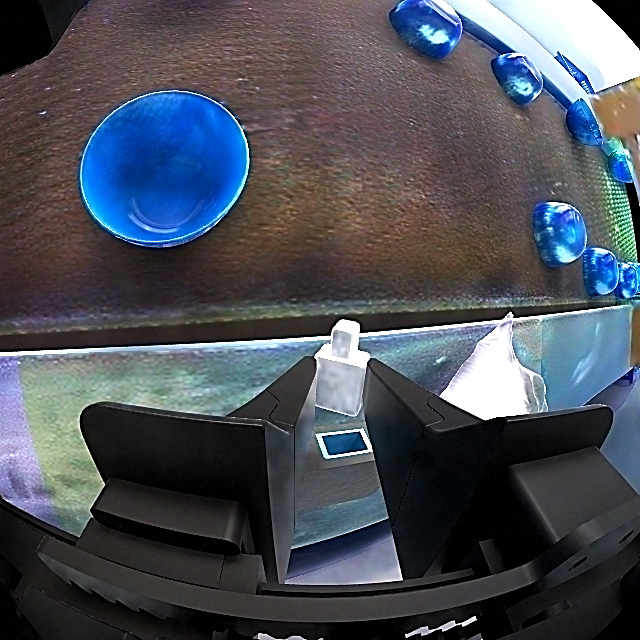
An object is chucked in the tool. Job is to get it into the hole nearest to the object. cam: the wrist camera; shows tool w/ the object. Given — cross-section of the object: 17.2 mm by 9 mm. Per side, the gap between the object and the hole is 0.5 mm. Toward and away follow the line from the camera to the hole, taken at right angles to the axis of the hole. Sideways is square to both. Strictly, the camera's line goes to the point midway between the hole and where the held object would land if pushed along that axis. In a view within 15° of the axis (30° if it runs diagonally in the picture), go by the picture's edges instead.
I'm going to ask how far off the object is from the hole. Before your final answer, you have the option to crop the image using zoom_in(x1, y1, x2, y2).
zoom_in(180, 270, 410, 500)
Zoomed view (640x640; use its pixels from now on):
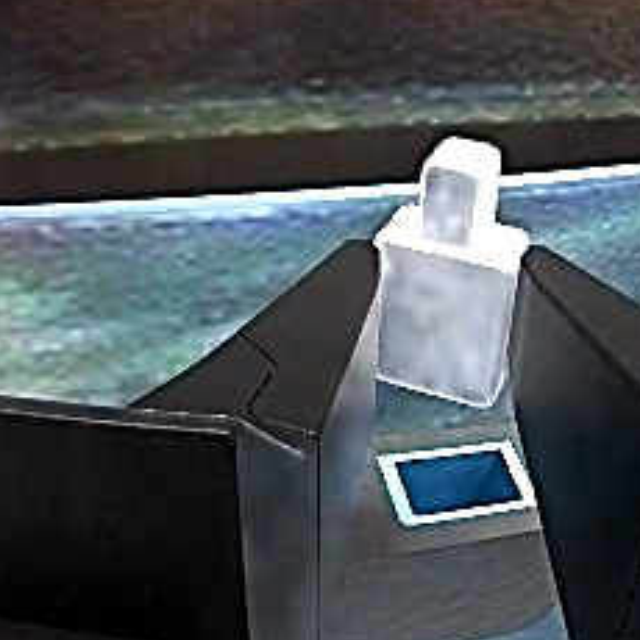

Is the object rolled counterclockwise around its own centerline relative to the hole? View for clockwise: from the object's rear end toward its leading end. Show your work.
Across its leading end, its midline runs from (378, 359) to (501, 392)
Matched to the hole, that would run from (377, 387) to (497, 364)
So it's rolled about 41° clockwise
Answer: No

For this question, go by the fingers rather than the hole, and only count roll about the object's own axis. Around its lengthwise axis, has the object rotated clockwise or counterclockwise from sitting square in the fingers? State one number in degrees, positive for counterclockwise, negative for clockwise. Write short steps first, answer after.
Across its leading end, its midline runs from (378, 359) to (501, 392)
Square in the fingers, that would run from (373, 374) to (503, 377)
So it's rolled about 23° clockwise
Answer: -23

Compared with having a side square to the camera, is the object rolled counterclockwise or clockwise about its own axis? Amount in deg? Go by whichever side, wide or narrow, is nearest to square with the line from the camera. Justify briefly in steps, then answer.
Across its leading end, its midline runs from (378, 359) to (501, 392)
Square to the camera, that would run from (374, 369) to (503, 381)
So it's rolled about 16° clockwise
Answer: Clockwise, 16°

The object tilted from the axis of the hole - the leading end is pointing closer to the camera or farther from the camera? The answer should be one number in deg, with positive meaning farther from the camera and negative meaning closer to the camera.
-4

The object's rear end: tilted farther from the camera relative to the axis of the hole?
Yes

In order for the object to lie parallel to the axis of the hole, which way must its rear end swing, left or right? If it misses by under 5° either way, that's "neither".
Right

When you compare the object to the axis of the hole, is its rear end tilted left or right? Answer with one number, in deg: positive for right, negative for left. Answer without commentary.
-14

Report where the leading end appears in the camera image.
(439, 376)

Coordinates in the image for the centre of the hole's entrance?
(459, 481)

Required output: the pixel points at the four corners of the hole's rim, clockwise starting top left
(393, 461), (500, 448), (524, 500), (413, 517)

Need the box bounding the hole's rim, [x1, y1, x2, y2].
[393, 448, 524, 517]

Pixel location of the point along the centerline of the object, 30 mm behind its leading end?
(459, 169)

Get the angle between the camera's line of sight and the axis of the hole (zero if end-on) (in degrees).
40°

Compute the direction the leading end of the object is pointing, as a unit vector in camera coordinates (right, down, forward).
[-0.05, 0.92, 0.39]

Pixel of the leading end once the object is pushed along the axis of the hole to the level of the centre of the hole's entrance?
(397, 467)
